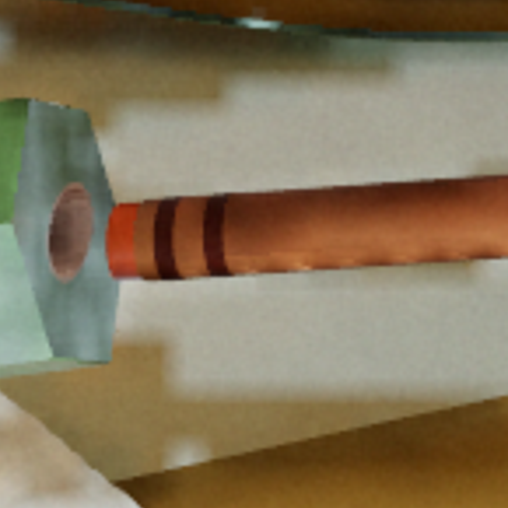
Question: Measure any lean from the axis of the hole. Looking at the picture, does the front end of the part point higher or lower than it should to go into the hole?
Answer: higher
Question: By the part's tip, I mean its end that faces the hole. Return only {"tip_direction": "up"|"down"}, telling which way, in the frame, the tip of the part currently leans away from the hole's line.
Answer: {"tip_direction": "up"}
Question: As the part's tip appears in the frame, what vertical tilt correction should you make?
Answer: Tip tilted down
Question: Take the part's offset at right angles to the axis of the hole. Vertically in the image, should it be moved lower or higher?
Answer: Higher
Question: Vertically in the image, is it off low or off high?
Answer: Low
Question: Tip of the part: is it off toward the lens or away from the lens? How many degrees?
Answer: Toward the lens, 11.5°
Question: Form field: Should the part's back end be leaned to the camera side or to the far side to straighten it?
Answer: The back end should be leaned 11.5° to the camera side.
